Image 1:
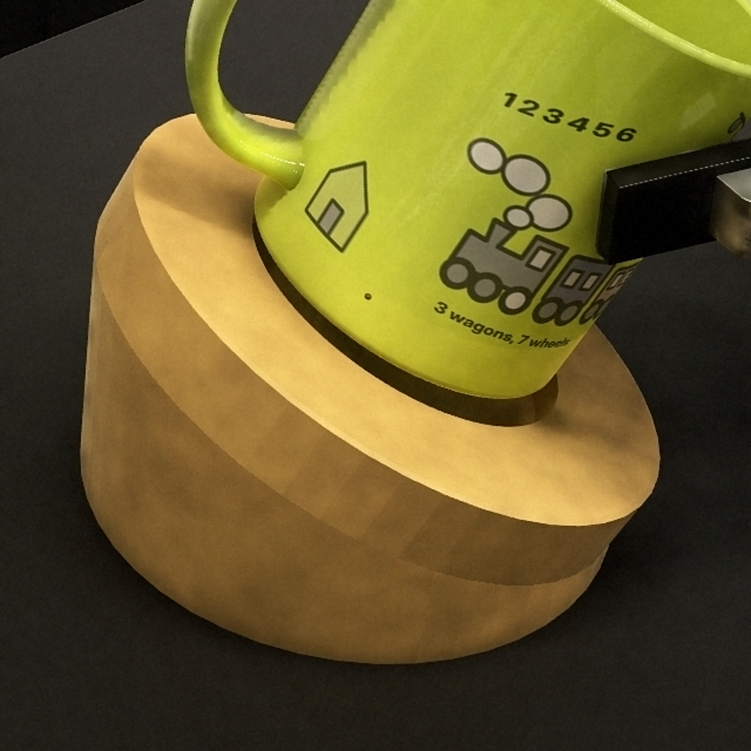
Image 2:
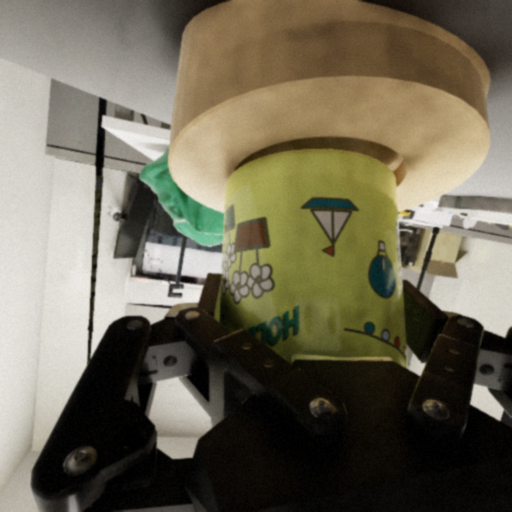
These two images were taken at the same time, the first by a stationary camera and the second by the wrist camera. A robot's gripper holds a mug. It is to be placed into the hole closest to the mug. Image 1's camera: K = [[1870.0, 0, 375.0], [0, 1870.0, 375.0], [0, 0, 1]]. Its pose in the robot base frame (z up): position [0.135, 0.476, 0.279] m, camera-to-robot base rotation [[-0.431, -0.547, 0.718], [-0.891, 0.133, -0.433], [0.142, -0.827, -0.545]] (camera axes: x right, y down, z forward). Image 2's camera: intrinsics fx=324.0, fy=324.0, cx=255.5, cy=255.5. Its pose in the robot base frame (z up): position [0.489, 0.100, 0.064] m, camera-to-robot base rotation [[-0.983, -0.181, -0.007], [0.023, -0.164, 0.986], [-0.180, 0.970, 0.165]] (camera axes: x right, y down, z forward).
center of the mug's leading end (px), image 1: (404,282)
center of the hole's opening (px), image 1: (409,301)
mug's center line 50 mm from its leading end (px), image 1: (516,118)
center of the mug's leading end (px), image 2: (307,188)
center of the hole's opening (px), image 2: (315,183)
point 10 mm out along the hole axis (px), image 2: (315,201)
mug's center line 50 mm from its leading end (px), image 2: (307,285)
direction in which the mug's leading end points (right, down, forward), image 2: [0.02, -0.98, 0.19]
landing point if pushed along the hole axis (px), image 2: (307,184)
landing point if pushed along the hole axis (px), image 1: (399,290)
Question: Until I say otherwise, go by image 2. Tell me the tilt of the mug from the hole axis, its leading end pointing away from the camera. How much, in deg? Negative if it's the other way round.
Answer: -1
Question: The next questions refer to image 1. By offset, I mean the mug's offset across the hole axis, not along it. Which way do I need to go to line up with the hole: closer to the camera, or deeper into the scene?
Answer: Closer to the camera.
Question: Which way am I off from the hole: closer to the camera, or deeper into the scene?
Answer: Deeper into the scene.
